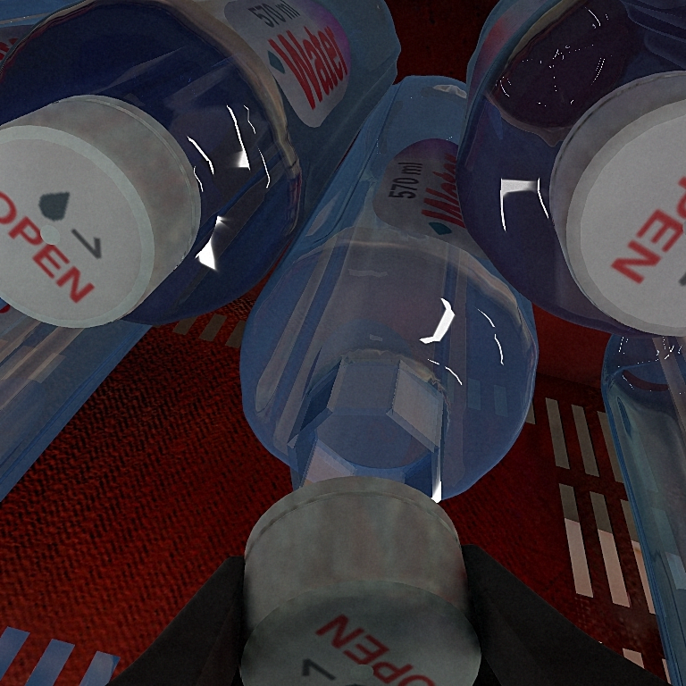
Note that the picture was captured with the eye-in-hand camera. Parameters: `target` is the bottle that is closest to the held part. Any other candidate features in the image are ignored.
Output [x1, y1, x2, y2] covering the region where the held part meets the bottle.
[160, 296, 550, 686]
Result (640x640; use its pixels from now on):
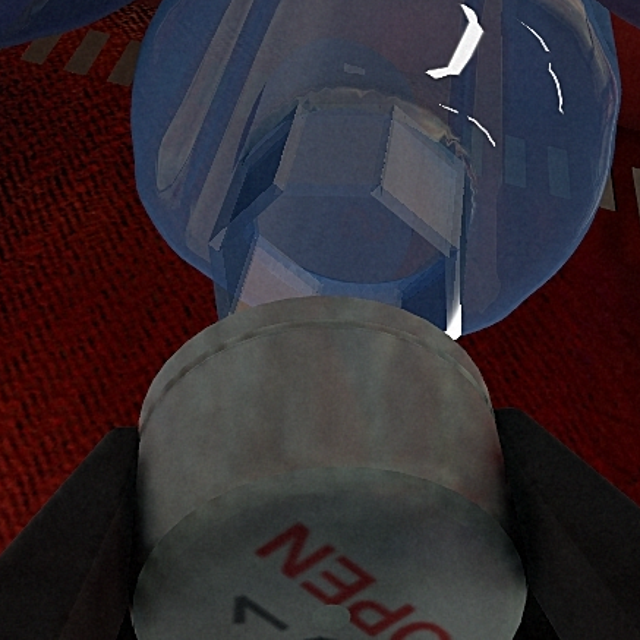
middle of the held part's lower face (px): (315, 432)
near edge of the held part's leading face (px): (343, 292)
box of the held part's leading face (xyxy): [139, 292, 491, 553]
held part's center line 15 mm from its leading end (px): (327, 568)
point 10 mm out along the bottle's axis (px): (320, 355)
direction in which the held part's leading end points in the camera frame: [-0.05, -0.48, 0.88]
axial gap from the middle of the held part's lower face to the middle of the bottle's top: 14.9 mm
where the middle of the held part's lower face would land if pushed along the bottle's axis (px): (336, 327)

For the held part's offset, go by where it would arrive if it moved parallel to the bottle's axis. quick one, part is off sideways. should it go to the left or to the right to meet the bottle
to the left

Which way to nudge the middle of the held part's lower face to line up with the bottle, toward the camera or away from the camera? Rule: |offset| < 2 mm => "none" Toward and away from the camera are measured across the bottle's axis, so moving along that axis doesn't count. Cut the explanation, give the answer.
toward

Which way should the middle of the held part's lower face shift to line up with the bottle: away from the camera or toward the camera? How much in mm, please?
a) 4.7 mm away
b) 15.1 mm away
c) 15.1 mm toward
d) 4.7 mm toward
d

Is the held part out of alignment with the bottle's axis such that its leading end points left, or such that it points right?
left

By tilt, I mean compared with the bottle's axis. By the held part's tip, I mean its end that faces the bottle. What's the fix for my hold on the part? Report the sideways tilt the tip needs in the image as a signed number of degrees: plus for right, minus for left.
12°
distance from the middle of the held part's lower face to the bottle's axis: 4.8 mm
